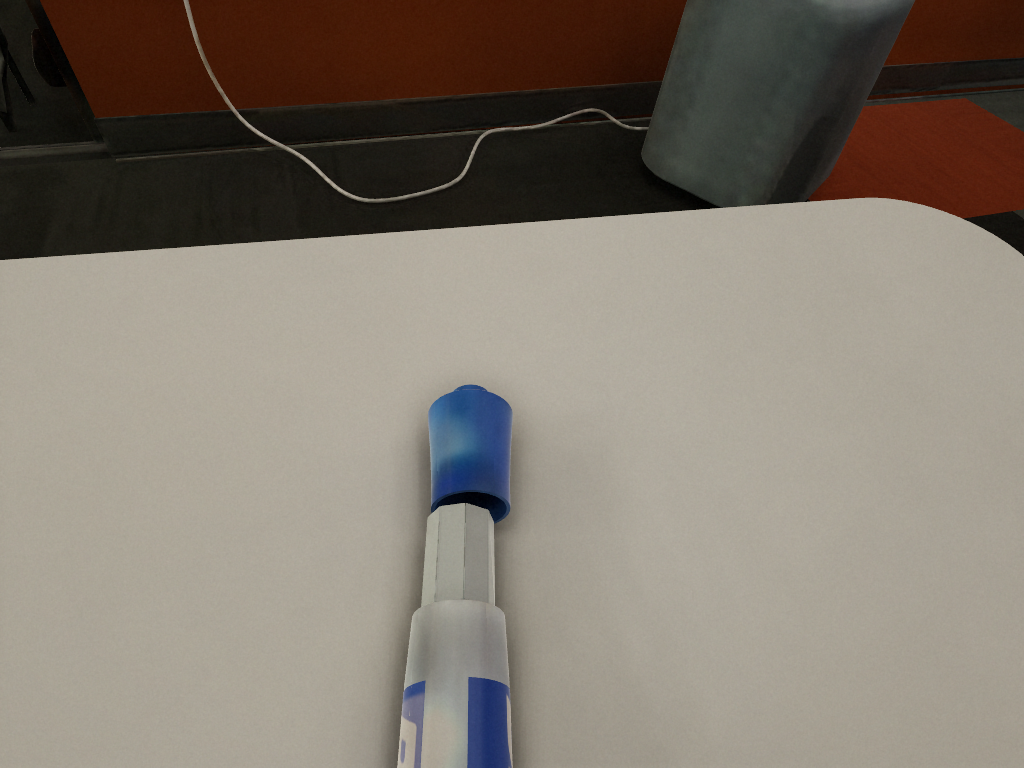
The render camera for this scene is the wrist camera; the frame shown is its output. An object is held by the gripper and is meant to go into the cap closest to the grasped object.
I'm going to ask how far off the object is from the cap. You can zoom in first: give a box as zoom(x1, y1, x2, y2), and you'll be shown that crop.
zoom(290, 440, 590, 740)
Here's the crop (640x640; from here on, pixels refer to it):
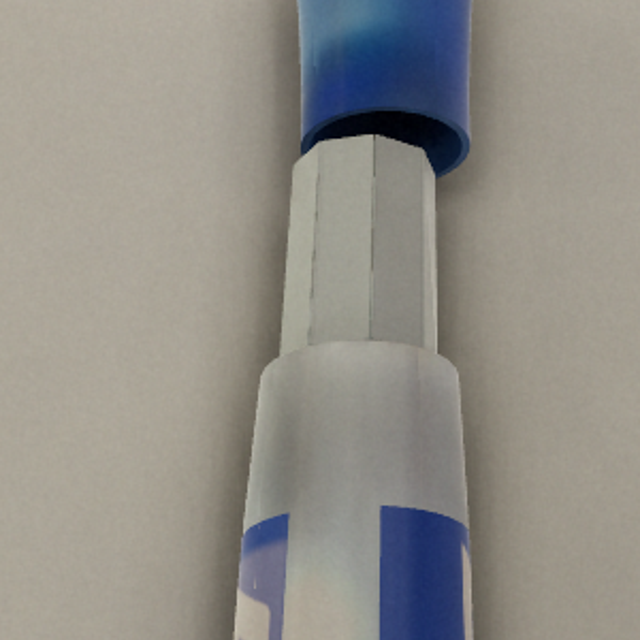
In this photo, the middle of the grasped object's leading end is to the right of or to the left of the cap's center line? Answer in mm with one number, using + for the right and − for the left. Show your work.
Leading end at [364, 170], cap at [385, 149]
Gap along the axis ≈ 2.3 mm
Pushed straight in, it lands at [365, 147]
Its miss has a component of 20.8 px to the left
Scale that way ≈ 10.81 px/mm
Offset = 20.8 / 10.81 = 1.9 mm
Final answer: -1.9
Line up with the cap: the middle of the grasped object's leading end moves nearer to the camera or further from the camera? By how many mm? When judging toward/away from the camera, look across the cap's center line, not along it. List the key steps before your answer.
Leading end at [364, 170], cap at [385, 149]
Gap along the axis ≈ 2.3 mm
Pushed straight in, it lands at [365, 147]
Its miss has a component of 2.0 px nearer to the camera
Scale that way ≈ 5.16 px/mm
Offset = 2.0 / 5.16 = 0.4 mm
Final answer: 0.4 mm further
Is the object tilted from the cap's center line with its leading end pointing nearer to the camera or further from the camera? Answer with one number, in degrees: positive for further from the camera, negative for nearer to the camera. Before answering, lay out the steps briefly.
Leading end at [364, 170]
30 mm back along its center line: [355, 529]
If it were straight, that would be at [360, 532]
The difference has a component of 3.7 px nearer to the camera
At about 3.23 px/mm, that's 3.7 / 3.23 = 1.1 mm
Its rear end leans asin(1.1 / 30) = 2° that way, so its leading end points further from the camera
Final answer: 2
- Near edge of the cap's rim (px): [386, 110]
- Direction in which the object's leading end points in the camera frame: [-0.04, -0.74, 0.67]
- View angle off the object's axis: 61°
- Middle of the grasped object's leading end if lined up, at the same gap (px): [385, 172]
